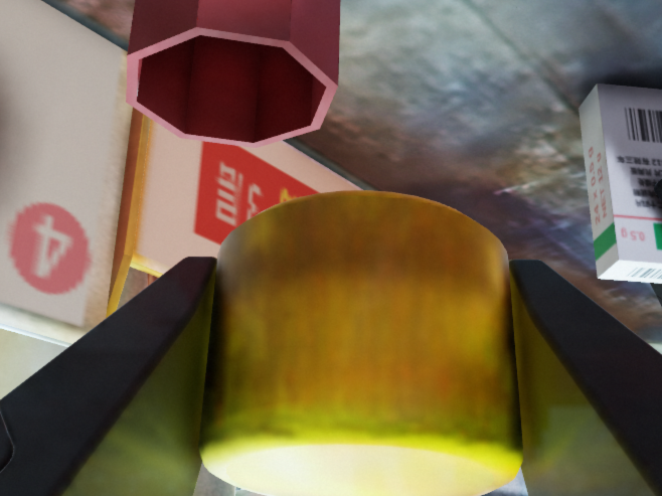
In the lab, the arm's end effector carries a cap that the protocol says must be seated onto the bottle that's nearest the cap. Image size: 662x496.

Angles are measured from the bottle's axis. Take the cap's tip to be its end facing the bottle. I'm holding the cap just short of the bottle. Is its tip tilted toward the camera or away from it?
Away from the camera.
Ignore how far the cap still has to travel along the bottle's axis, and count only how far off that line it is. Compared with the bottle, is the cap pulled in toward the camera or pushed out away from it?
Pulled in
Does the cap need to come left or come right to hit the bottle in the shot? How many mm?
Left, 18 mm
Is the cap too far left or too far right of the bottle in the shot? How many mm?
Right, 18 mm
